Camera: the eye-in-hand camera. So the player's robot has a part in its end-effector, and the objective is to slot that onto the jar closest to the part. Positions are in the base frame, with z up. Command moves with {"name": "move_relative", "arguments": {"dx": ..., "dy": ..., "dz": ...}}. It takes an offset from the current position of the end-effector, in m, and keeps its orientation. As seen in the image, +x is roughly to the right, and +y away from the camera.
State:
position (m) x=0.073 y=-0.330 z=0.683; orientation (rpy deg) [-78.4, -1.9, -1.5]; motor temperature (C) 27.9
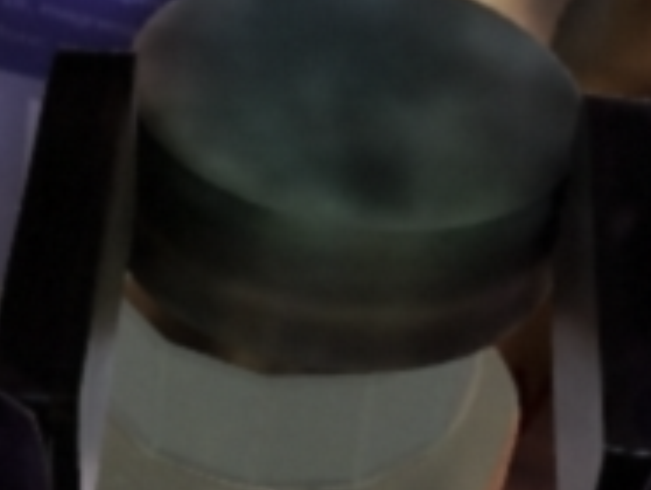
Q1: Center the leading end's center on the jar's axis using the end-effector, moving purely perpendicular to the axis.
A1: {"name": "move_relative", "arguments": {"dx": -0.004, "dy": -0.003, "dz": 0.000}}
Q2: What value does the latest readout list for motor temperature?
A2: 27.9 C
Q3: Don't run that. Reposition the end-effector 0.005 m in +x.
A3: {"name": "move_relative", "arguments": {"dx": 0.005, "dy": 0.000, "dz": 0.000}}
